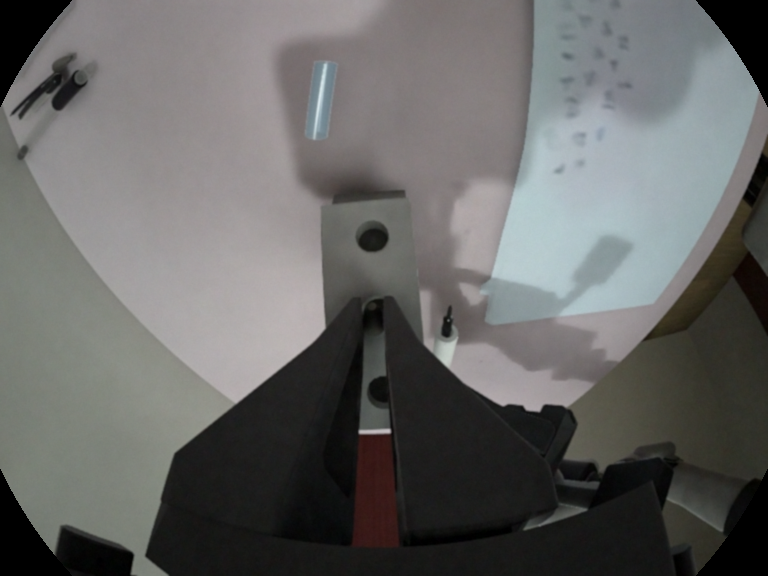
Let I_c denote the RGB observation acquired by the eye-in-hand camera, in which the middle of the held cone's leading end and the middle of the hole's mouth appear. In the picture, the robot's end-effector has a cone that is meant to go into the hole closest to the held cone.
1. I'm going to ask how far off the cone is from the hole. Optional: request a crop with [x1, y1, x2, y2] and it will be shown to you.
[310, 280, 420, 390]
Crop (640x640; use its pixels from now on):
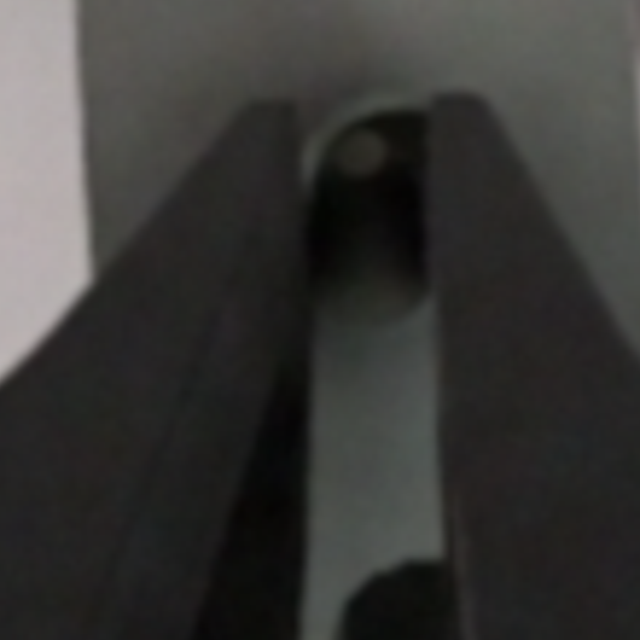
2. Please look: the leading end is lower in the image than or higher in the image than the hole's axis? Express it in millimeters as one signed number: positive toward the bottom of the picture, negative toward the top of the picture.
+4.8
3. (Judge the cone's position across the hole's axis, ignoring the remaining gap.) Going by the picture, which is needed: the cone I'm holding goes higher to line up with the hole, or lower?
higher
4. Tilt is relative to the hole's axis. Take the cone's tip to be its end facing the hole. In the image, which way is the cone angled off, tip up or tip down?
Tip down
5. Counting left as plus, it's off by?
1.3 mm
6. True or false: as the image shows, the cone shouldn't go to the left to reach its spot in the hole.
True
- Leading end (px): (371, 270)
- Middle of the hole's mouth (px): (394, 195)
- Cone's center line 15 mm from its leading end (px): (359, 161)
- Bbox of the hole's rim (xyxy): [292, 93, 497, 296]
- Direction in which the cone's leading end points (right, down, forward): [0.01, 0.51, 0.86]
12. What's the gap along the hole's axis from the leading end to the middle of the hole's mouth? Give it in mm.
Can't tell exactly from nearly end-on: probably 0 to 10 mm. A side view would settle it.
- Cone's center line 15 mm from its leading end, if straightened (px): (353, 271)
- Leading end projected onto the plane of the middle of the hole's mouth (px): (373, 270)
